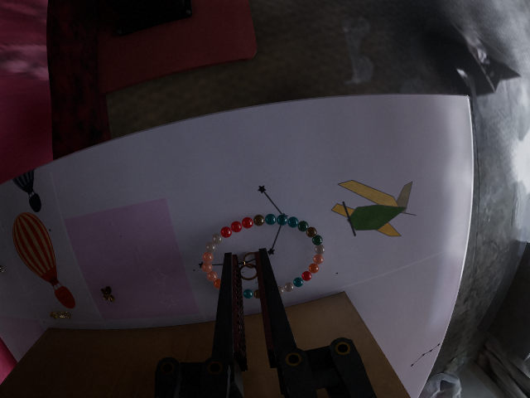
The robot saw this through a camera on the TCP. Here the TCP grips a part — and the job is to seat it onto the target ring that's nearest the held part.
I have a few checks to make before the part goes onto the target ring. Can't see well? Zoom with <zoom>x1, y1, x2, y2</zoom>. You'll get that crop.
<zoom>200, 210, 300, 310</zoom>
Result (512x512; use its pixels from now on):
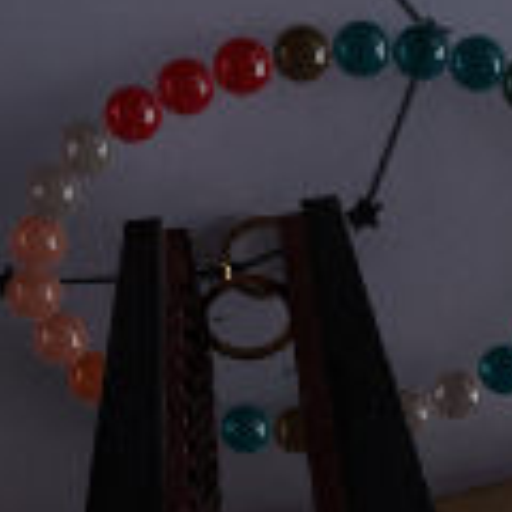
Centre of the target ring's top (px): (267, 263)
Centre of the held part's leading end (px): (245, 314)
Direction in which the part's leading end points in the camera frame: [-0.09, -0.27, 0.96]
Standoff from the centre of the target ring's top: 16.0 mm
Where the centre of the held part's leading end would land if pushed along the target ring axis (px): (239, 260)
